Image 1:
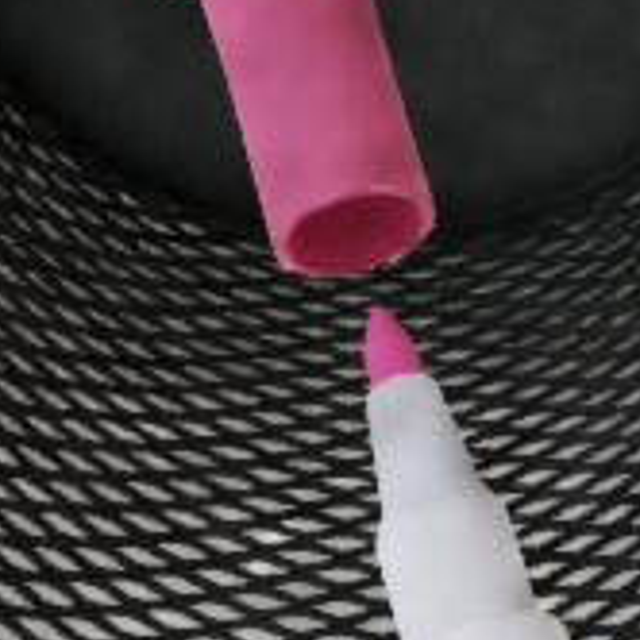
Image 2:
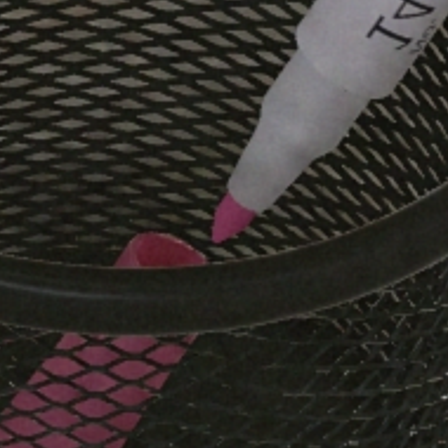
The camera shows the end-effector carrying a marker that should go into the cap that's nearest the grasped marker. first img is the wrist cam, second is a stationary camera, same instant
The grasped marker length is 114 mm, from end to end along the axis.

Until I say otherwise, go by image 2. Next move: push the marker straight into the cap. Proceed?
Yes. It's lined up and straight, so push it straight in.
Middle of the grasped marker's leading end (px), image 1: (376,308)
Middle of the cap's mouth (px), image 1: (355,233)
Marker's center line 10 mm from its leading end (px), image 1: (416,443)
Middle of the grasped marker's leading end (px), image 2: (215,240)
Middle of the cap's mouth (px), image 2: (177,270)
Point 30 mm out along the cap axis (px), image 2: (334,47)
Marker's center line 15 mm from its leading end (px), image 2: (294,130)
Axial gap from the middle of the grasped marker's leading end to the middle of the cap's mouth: 5 mm
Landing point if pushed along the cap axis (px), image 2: (190,275)
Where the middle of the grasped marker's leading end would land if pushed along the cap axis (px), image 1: (358,245)
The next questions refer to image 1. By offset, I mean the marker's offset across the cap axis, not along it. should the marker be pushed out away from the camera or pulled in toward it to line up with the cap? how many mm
pulled in toward the camera, 2 mm
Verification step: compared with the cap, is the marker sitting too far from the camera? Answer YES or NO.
YES
